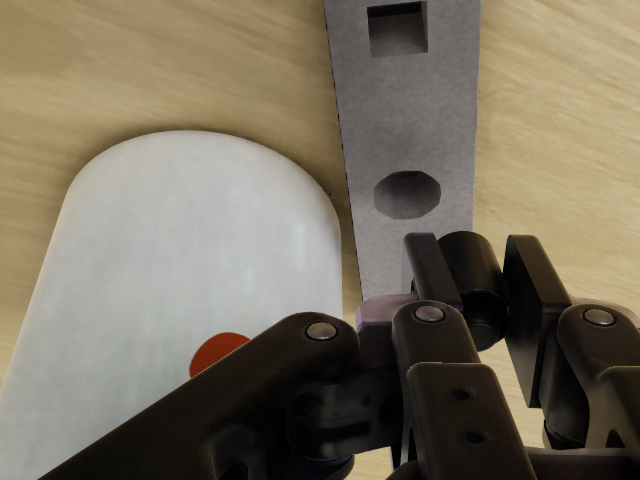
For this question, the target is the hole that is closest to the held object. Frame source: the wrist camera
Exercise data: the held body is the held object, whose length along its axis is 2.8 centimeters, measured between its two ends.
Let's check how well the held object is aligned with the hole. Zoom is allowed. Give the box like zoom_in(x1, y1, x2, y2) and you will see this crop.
zoom_in(300, 50, 640, 390)
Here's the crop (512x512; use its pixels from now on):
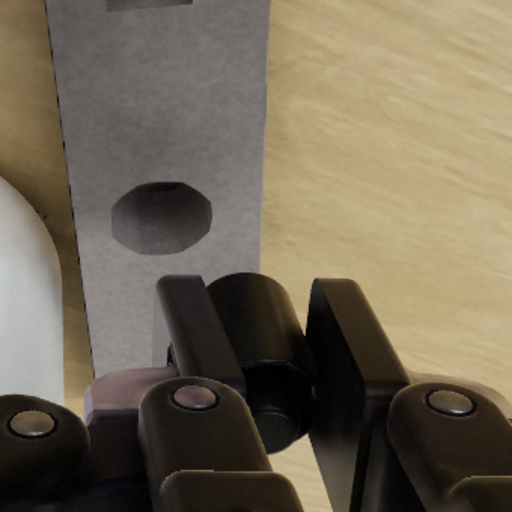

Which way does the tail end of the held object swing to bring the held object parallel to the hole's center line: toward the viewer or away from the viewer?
away

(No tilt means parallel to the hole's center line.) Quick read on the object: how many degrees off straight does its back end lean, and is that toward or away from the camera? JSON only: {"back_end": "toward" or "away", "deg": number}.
{"back_end": "toward", "deg": 11}

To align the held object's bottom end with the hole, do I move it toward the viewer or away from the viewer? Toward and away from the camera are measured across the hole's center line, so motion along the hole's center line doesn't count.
away

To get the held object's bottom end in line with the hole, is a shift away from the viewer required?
yes
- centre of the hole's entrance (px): (160, 219)
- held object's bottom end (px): (241, 310)
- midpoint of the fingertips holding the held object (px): (251, 337)
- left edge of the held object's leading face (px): (192, 317)
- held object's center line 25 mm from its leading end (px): (262, 418)
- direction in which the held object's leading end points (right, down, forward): [0.03, -0.60, 0.80]
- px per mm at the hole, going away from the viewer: 4.0
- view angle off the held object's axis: 39°
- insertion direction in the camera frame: [0.00, -0.74, 0.68]
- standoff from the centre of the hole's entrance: 24.7 mm
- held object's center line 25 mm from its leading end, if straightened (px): (262, 440)
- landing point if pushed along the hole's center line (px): (224, 204)
